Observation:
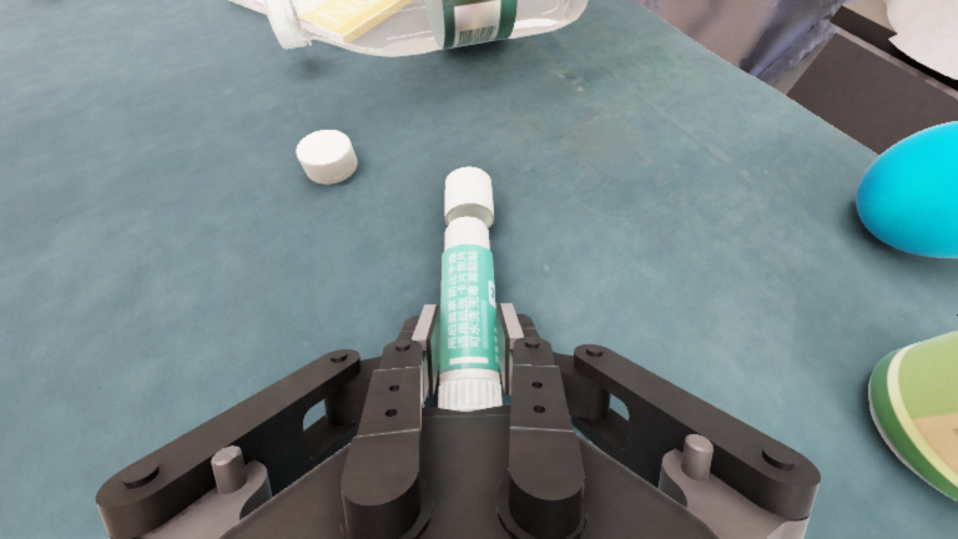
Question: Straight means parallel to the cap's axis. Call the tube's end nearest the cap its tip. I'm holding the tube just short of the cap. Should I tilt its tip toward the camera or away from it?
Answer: Away from the camera.
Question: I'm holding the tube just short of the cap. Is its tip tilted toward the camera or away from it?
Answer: Toward the camera.
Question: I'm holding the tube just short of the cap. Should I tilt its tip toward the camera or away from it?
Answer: Away from the camera.
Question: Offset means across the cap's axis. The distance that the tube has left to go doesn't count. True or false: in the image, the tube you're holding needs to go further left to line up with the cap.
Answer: False
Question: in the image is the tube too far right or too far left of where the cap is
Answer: too far left
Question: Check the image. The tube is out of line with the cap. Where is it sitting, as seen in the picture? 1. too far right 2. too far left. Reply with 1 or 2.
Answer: 2
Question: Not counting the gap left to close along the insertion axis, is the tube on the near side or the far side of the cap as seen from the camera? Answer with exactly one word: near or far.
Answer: near
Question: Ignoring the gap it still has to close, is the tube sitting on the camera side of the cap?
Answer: Yes
